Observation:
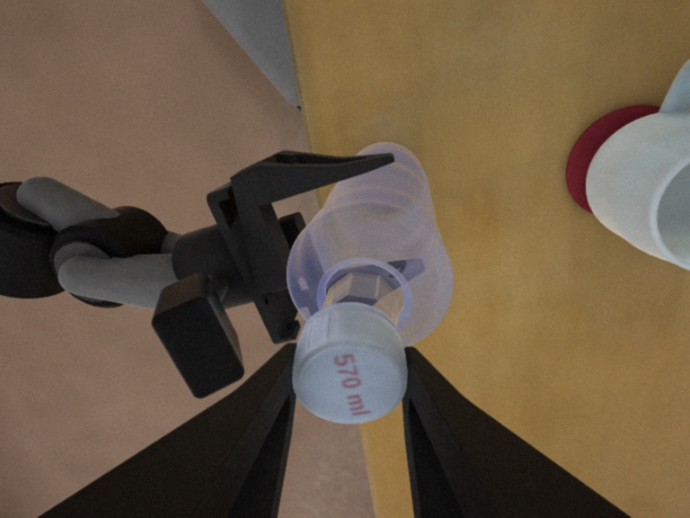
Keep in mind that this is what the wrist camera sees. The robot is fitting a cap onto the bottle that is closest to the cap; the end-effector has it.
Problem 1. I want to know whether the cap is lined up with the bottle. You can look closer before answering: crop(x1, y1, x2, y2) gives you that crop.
crop(290, 240, 460, 410)
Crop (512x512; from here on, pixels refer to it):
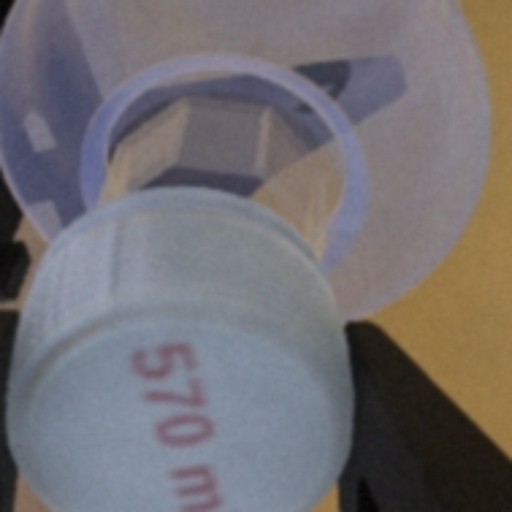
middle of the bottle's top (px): (206, 259)
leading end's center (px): (180, 308)
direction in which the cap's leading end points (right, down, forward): [0.02, -0.46, 0.89]
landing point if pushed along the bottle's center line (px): (191, 258)
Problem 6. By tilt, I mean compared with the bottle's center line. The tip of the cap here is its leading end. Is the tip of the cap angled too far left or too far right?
Too far left
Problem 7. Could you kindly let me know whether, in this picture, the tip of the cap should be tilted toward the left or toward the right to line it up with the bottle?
The tip should be tilted toward the right.
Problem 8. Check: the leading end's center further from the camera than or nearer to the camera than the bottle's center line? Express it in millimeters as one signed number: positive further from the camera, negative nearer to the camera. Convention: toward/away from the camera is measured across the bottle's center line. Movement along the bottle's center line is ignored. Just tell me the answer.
0.3
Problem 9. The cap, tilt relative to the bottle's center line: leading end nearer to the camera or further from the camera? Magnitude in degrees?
3° nearer
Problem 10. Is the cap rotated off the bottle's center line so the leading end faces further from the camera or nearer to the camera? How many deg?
3° nearer
